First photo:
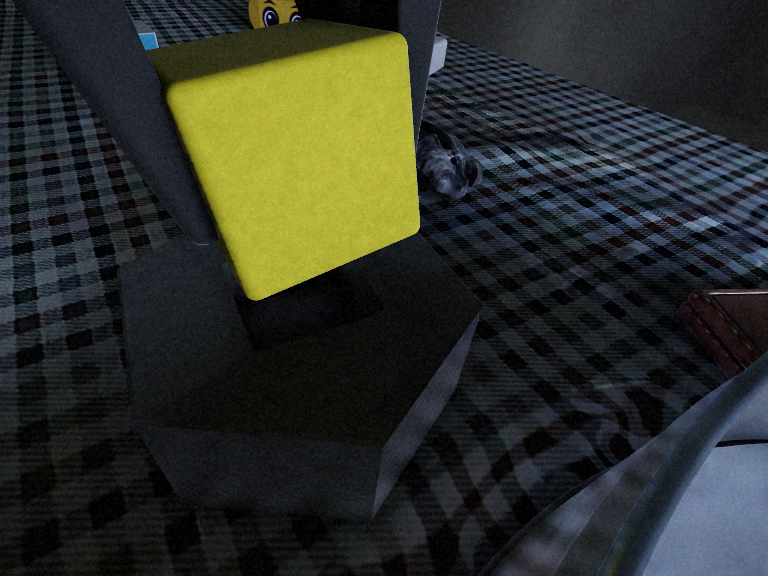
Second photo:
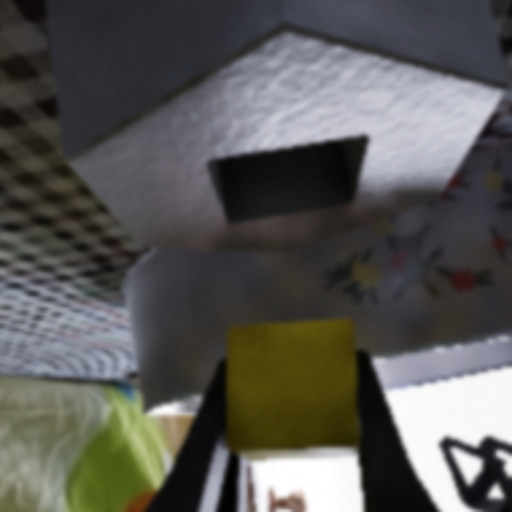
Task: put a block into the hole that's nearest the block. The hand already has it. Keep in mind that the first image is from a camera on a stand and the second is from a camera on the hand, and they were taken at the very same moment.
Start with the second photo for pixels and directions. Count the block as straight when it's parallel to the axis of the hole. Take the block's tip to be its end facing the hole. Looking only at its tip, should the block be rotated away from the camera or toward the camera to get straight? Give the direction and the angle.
Toward the camera, 9°
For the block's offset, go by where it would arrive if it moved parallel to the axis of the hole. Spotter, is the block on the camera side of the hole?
No
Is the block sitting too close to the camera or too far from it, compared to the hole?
Too far
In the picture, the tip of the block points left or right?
right
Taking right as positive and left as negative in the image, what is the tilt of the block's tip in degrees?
7°
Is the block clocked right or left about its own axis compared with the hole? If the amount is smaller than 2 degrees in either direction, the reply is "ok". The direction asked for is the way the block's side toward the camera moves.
left
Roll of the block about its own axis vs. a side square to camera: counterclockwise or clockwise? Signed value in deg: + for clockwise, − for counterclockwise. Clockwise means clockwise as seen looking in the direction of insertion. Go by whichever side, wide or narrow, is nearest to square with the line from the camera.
-5
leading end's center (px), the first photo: [306, 229]
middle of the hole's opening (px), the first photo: [300, 285]
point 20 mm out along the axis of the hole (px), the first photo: [295, 215]
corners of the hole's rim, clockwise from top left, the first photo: [221, 262], [336, 236], [386, 310], [253, 352]
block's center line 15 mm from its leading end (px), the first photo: [284, 138]
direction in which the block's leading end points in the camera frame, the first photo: [0.10, 0.77, 0.63]
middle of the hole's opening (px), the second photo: [289, 184]
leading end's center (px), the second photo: [295, 339]
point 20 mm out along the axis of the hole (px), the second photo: [304, 276]
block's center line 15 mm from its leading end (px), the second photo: [297, 401]
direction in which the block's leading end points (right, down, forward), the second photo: [-0.03, -0.96, 0.27]
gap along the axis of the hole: 29.6 mm
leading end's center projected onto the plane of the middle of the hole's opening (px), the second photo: [275, 221]
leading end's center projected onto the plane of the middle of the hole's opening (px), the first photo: [312, 345]
